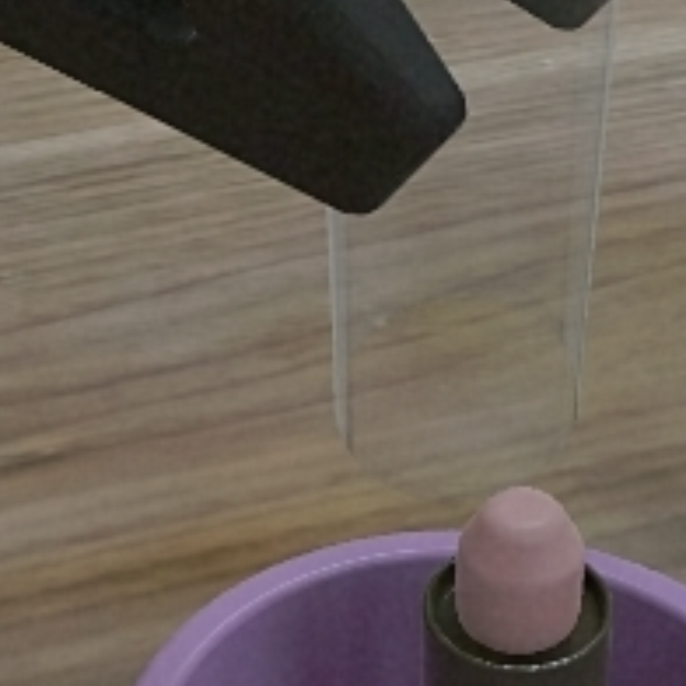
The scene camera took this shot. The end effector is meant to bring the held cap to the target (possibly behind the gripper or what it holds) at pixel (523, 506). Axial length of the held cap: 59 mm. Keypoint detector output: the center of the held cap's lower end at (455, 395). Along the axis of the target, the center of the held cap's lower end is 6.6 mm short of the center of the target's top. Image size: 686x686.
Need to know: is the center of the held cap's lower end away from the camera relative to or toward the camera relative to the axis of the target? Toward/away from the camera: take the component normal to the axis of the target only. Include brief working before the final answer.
Bottom at (455, 395), target at (523, 506)
Gap along the axis ≈ 6.6 mm
Pushed straight on, it lands at (454, 460)
Its miss has a component of 42.2 px away from the camera
Scale that way ≈ 7.73 px/mm
Offset = 42.2 / 7.73 = 5.5 mm
=> away
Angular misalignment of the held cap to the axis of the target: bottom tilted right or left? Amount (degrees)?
0 degrees
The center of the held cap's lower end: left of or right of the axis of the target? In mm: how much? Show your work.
Bottom at (455, 395), target at (523, 506)
Gap along the axis ≈ 6.6 mm
Pushed straight on, it lands at (454, 460)
Its miss has a component of 70.4 px left
Scale that way ≈ 12.66 px/mm
Offset = 70.4 / 12.66 = 5.6 mm
=> left, 5.6 mm
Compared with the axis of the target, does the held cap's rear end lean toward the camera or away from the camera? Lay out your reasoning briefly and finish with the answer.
If it were straight, the held cap would be seen about 54° from end-on
It's seen about 34° from end-on
Its rear end leans 54 - 34 = 20° toward the camera, so its bottom points away from the camera
=> toward
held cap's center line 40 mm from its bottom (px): (462, 50)
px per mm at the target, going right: 12.9
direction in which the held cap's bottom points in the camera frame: [0.13, 0.63, 0.76]
